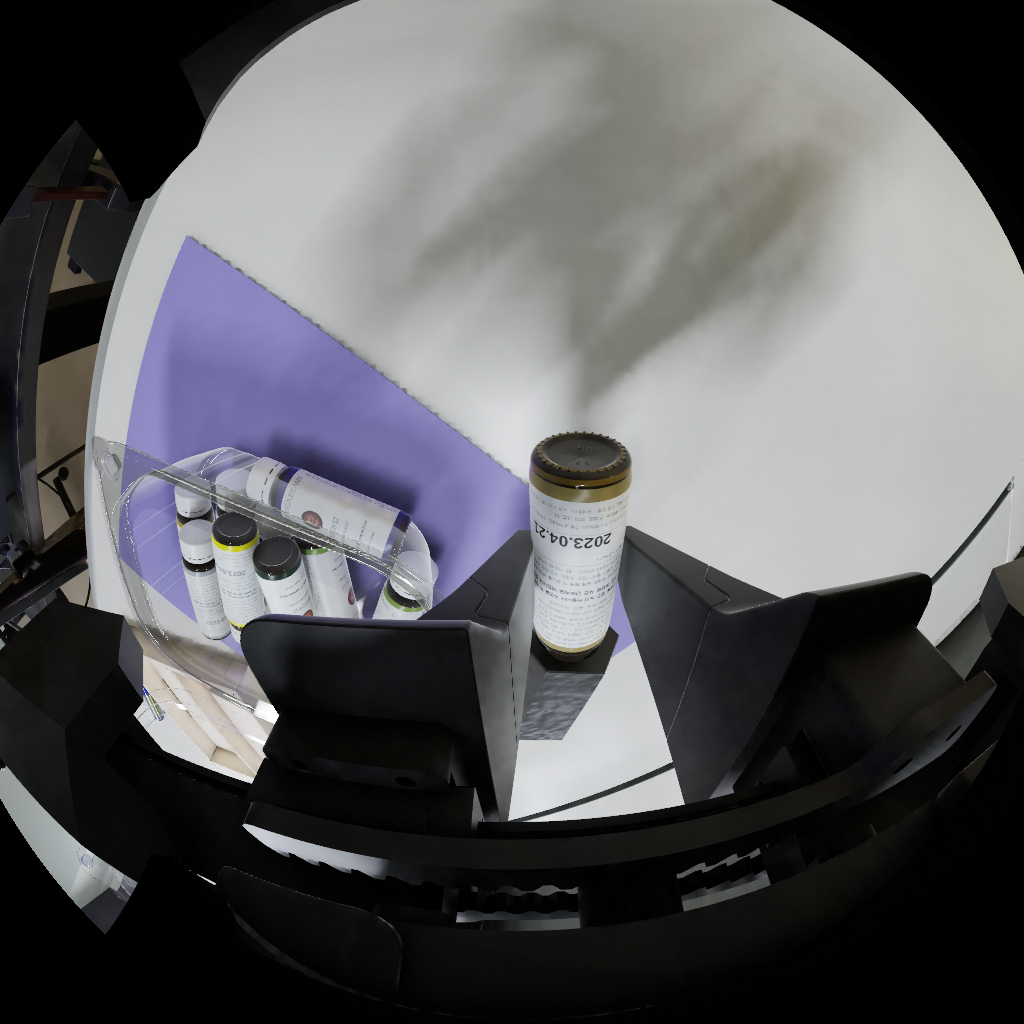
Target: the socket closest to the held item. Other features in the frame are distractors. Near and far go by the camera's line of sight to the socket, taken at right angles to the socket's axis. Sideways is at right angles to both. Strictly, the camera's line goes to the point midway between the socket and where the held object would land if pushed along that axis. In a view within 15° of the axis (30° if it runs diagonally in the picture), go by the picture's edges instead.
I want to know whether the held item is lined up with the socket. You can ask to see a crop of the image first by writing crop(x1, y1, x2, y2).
crop(420, 380, 880, 840)
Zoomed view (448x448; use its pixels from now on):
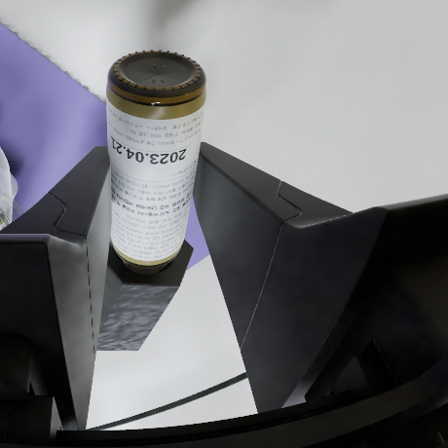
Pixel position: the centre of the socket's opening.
(144, 245)
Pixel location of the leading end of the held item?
(145, 255)
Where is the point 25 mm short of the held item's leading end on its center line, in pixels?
(149, 205)
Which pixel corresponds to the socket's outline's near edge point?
(133, 268)
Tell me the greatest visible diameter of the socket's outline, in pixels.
69
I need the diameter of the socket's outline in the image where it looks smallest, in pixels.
48
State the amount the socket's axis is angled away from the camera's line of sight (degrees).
46.1
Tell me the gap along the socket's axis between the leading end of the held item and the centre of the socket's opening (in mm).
5.0
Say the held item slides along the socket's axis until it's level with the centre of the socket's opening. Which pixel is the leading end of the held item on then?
(141, 264)
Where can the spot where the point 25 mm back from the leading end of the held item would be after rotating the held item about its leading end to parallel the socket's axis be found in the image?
(169, 201)
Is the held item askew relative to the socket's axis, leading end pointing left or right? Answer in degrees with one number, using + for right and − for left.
+11.7
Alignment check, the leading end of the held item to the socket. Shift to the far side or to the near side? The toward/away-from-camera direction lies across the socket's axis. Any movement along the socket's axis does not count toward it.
far side
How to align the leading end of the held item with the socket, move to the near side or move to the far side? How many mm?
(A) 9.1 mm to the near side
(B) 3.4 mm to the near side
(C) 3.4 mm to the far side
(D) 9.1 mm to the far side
D
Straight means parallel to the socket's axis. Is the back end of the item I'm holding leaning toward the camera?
Yes.
